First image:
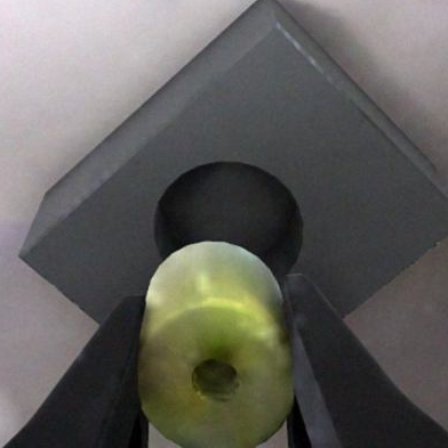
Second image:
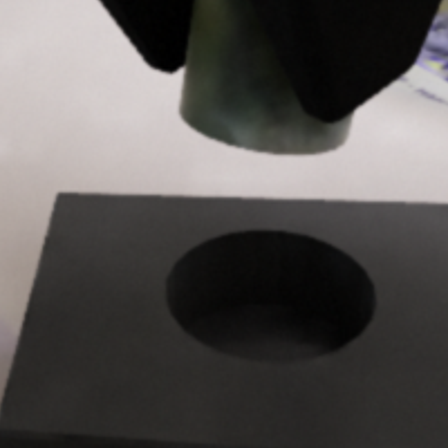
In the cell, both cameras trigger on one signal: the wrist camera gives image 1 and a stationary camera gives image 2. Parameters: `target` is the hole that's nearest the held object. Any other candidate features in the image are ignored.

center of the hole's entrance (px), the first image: (228, 231)
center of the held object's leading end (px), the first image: (215, 308)
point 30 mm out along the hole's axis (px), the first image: (232, 340)
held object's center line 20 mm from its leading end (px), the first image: (215, 373)
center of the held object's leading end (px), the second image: (262, 120)
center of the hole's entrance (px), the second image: (268, 290)
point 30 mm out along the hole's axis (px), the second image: (277, 74)
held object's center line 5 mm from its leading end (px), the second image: (270, 79)
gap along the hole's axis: 23 mm
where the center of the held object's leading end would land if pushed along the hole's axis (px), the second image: (256, 280)
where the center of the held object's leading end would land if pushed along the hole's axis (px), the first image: (215, 229)

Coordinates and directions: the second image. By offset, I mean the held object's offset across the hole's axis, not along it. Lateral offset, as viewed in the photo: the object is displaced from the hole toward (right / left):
Left

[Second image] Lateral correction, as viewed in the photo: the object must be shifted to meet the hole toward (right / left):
Right

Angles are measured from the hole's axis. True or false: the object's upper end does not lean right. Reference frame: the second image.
false

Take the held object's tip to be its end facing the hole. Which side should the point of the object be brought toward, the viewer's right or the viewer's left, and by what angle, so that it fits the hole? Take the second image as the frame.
The viewer's right, 8°

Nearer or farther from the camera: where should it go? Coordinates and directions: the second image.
nearer

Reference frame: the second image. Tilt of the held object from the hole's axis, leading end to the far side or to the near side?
near side

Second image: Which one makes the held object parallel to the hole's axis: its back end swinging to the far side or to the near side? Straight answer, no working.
near side

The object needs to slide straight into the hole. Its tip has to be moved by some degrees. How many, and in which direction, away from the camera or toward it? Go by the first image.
12 degrees, toward the camera.

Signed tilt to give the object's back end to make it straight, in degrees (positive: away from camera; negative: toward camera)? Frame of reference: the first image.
+12°
